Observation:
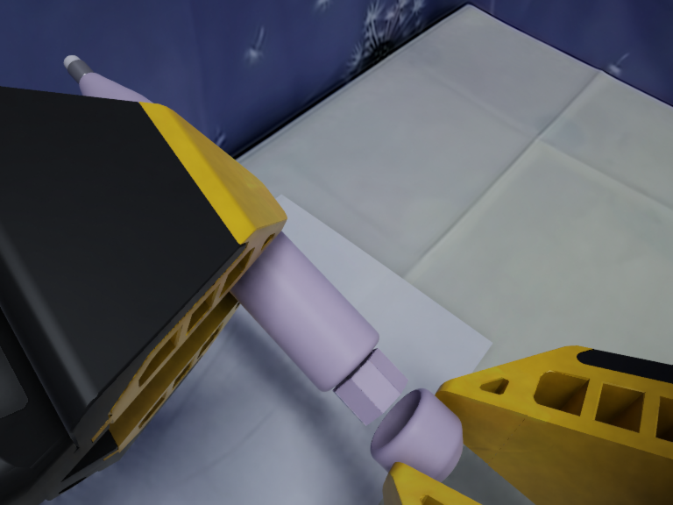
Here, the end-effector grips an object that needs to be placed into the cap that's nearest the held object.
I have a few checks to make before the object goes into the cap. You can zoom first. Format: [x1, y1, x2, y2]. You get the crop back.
[220, 235, 490, 505]
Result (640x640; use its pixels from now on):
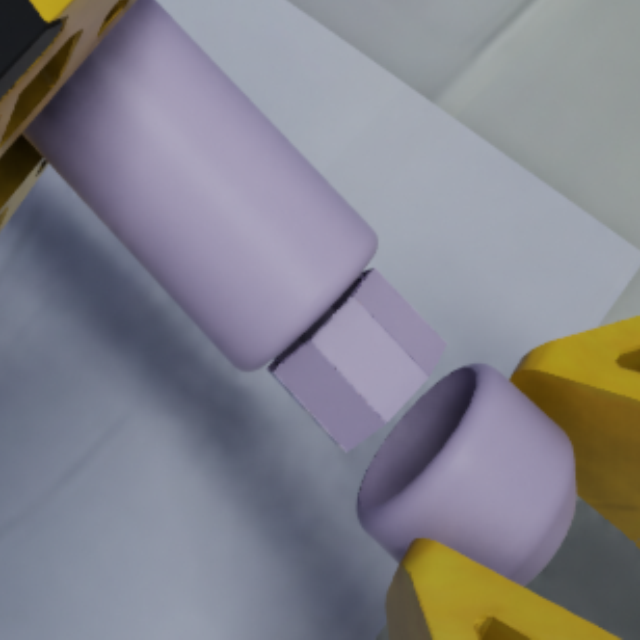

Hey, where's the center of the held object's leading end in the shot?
(391, 395)

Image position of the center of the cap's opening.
(417, 436)

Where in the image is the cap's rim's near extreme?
(437, 455)

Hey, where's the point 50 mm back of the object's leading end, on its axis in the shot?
(88, 68)

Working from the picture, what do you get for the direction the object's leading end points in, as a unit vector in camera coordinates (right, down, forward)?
[0.69, 0.72, -0.12]

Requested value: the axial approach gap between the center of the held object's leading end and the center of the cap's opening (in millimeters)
4 mm

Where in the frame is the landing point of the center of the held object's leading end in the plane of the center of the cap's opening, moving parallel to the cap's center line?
(417, 419)

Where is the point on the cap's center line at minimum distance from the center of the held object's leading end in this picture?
(390, 410)

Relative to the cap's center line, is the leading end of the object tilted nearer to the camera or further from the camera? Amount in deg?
nearer, 2 degrees

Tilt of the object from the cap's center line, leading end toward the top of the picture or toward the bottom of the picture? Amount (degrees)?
down, 4 degrees

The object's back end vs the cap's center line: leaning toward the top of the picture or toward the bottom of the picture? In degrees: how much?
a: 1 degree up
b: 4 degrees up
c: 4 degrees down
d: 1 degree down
b

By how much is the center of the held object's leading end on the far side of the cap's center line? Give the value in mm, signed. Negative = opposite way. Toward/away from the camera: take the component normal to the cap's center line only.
4

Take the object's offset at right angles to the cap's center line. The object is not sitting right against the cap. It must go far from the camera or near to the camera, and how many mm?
Near to the camera, by 4 mm.
